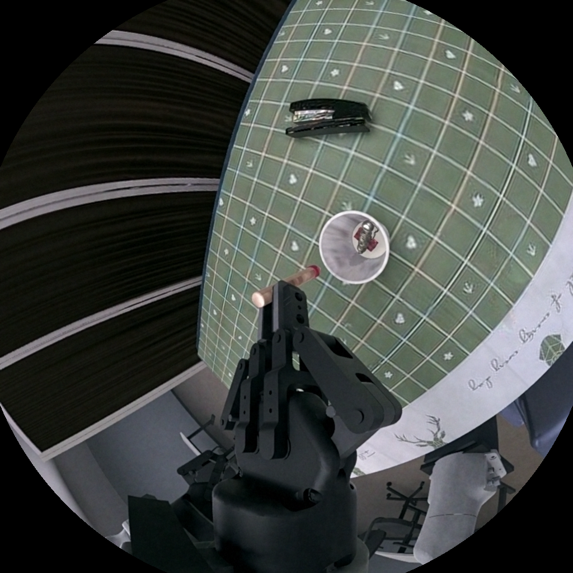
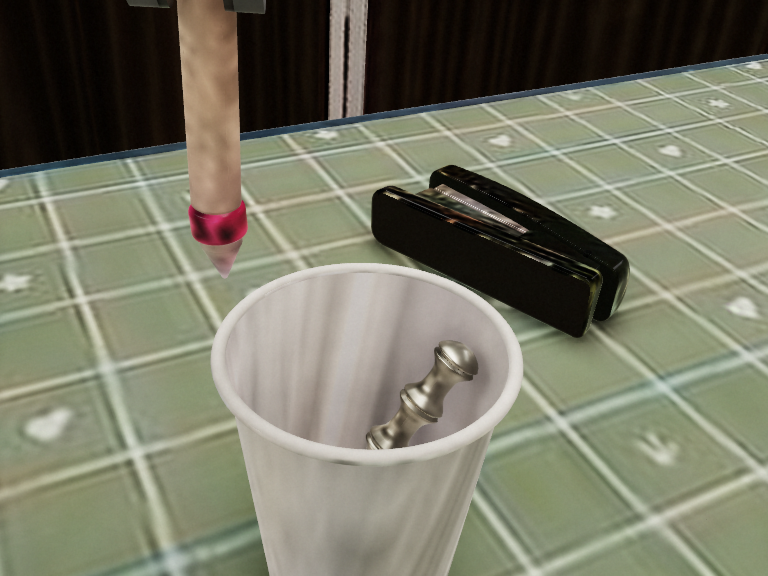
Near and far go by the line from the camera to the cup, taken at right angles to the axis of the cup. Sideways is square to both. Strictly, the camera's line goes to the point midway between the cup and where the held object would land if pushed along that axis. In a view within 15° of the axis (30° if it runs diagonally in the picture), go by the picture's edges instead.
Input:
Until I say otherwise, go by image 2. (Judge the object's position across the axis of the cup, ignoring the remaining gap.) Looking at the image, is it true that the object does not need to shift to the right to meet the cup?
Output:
No

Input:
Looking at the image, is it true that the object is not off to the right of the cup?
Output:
Yes

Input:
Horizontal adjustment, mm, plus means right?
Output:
32.7 mm

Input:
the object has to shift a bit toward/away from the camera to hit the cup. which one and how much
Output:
toward, 3.4 mm

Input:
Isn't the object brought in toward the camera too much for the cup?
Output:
No

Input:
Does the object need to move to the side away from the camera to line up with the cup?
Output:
No
